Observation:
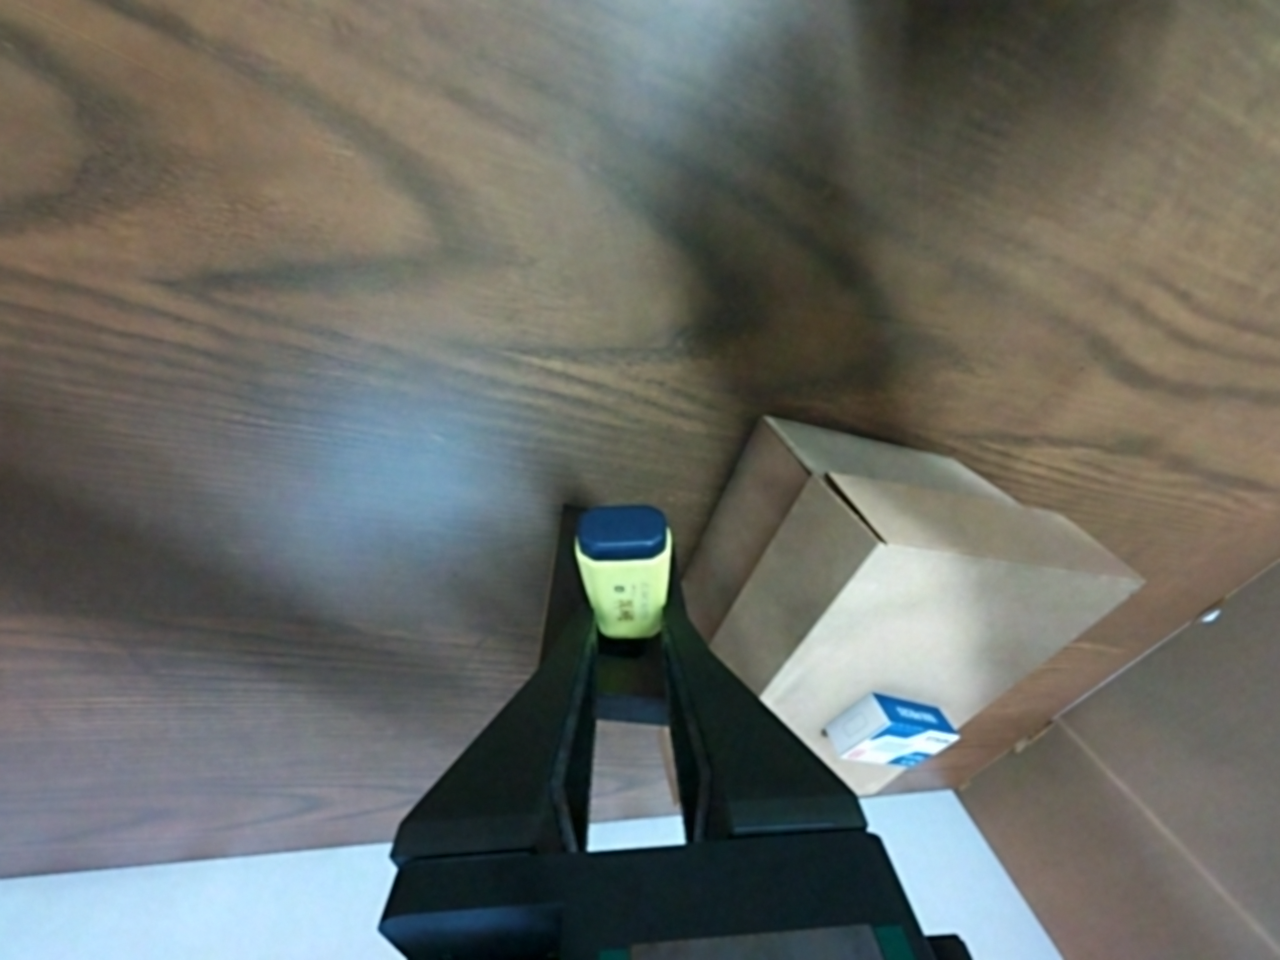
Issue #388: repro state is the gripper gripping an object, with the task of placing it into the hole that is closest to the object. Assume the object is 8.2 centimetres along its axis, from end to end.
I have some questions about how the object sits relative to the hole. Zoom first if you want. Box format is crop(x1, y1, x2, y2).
crop(560, 440, 860, 740)
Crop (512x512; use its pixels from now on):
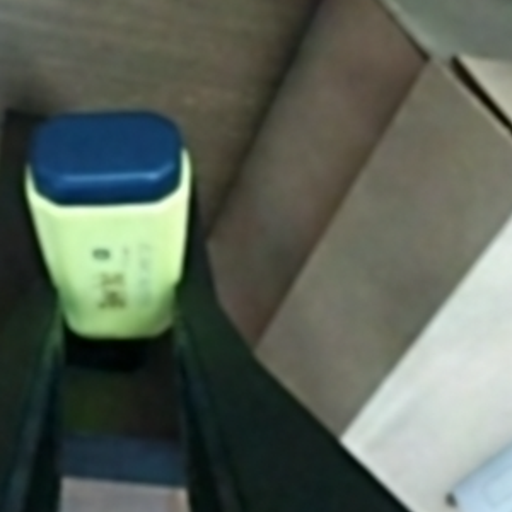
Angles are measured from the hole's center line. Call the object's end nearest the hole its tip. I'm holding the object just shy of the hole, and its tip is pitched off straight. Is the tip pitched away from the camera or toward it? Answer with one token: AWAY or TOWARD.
AWAY
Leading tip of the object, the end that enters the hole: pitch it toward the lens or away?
Toward the lens
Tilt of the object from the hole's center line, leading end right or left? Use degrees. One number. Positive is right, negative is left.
7.3
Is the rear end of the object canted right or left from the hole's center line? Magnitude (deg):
Left, 7.3°
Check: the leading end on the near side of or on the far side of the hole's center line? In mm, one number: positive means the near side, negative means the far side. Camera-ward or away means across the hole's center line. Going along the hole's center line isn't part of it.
-2.3
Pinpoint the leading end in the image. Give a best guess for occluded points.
(120, 306)
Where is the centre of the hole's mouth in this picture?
(93, 338)
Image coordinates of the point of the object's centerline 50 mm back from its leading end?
(113, 230)
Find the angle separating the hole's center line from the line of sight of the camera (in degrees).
39.4°
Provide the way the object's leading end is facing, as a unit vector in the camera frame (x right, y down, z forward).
[0.00, 0.53, 0.85]
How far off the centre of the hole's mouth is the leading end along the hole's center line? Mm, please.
10.8 mm
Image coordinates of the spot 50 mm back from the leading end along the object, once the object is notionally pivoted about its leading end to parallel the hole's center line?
(194, 135)
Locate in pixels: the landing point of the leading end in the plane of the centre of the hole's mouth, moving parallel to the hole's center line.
(107, 336)
